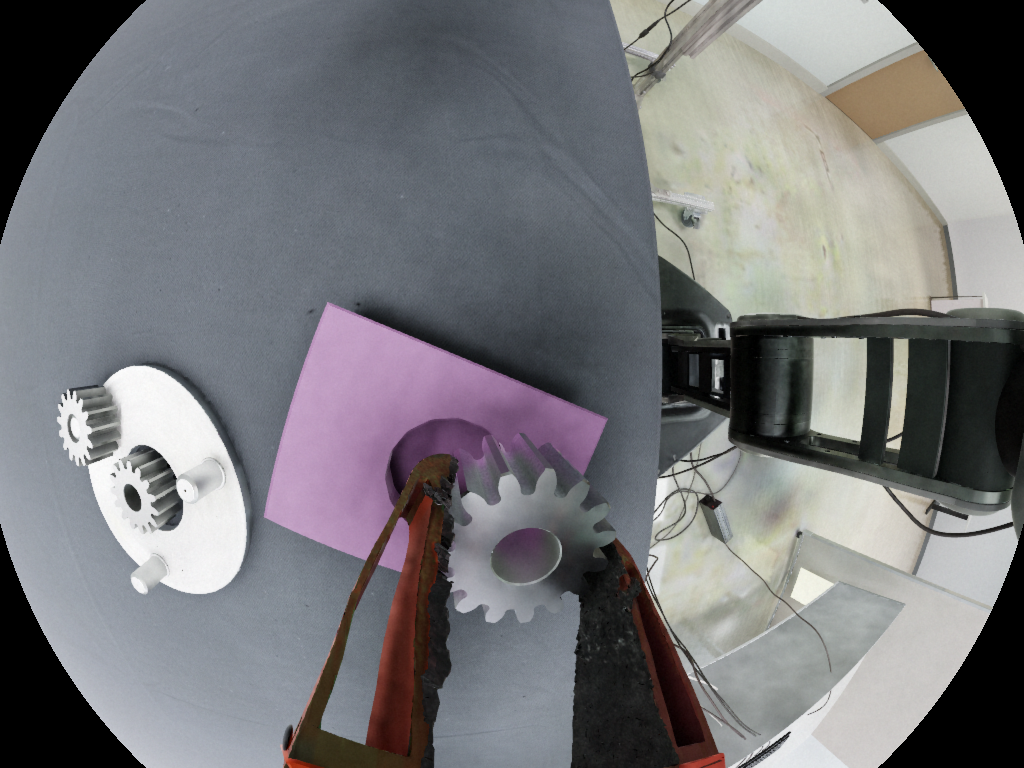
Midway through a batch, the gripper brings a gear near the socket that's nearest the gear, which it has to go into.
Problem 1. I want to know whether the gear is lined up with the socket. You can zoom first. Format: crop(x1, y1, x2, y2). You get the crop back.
crop(320, 280, 700, 660)
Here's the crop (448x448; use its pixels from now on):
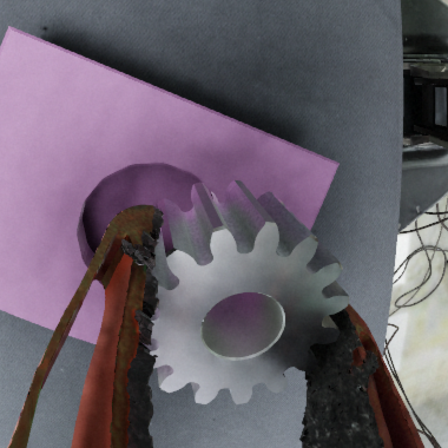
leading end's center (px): (218, 265)
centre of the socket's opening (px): (152, 236)
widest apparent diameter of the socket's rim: 148 px
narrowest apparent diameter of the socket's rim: 139 px
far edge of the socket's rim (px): (171, 300)
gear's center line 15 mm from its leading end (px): (232, 299)
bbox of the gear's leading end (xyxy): [125, 179, 303, 336]
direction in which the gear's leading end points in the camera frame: [-0.20, -0.16, 0.97]
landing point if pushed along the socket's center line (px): (196, 219)
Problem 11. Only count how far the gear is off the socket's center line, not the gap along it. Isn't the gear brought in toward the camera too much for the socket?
Yes
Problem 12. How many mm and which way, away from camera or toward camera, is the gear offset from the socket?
2 mm toward the camera.
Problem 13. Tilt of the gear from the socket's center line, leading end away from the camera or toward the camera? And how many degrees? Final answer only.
5° toward
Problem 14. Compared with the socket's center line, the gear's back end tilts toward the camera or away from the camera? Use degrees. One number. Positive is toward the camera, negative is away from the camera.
-5
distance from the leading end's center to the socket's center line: 15 mm
